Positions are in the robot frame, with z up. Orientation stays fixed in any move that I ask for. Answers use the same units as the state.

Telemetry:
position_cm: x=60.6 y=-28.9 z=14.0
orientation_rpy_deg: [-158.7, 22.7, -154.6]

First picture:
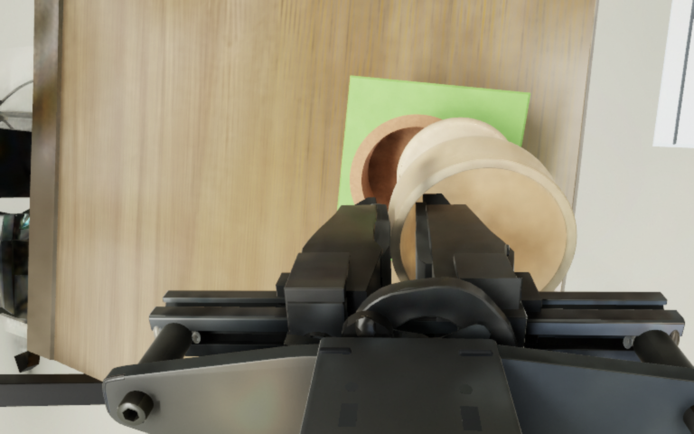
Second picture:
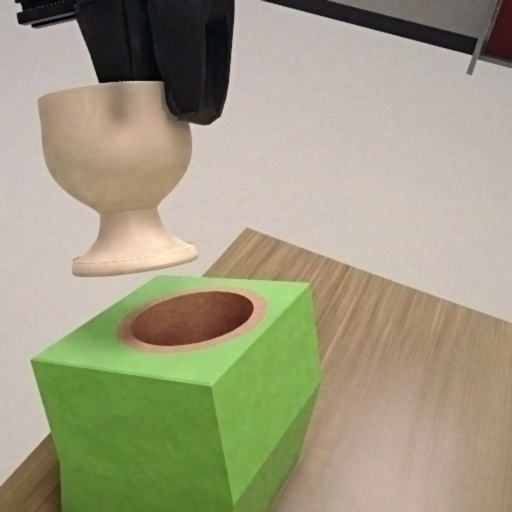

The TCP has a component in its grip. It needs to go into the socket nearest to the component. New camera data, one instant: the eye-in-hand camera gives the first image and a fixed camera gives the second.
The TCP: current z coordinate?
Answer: 14.0

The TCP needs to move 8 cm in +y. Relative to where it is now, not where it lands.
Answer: x=0.0 y=8.0 z=0.0
